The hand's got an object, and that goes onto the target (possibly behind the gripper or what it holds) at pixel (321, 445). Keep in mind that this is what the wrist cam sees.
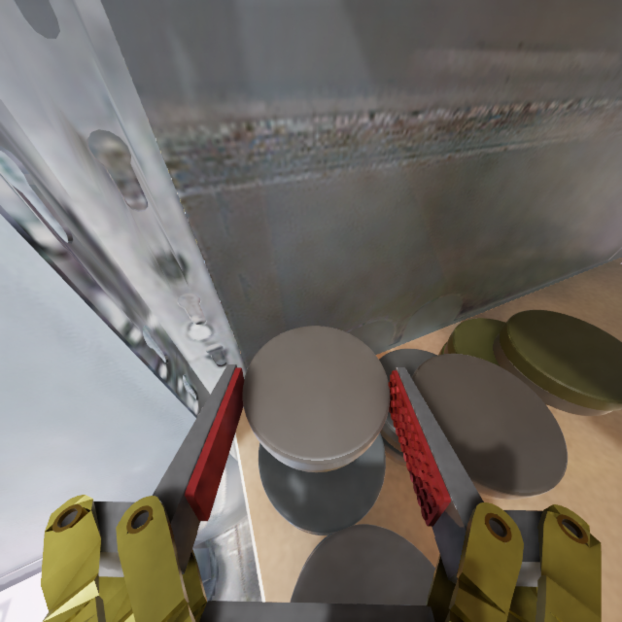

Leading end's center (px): (315, 399)
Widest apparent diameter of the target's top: 145 px
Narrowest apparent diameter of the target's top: 127 px
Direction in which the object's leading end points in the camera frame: [0.00, 0.71, 0.70]
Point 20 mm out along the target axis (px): (322, 434)
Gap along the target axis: 21.7 mm
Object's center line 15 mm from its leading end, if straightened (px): (315, 387)
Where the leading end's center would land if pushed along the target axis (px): (315, 413)

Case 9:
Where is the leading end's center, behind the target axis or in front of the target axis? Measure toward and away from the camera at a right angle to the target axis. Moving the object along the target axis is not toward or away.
Behind

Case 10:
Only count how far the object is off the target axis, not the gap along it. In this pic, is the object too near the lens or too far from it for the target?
Too far

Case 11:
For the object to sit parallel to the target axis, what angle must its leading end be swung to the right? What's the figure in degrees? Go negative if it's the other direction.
+1

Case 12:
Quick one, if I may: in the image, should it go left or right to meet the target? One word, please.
right

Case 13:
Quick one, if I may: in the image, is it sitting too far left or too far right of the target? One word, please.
left
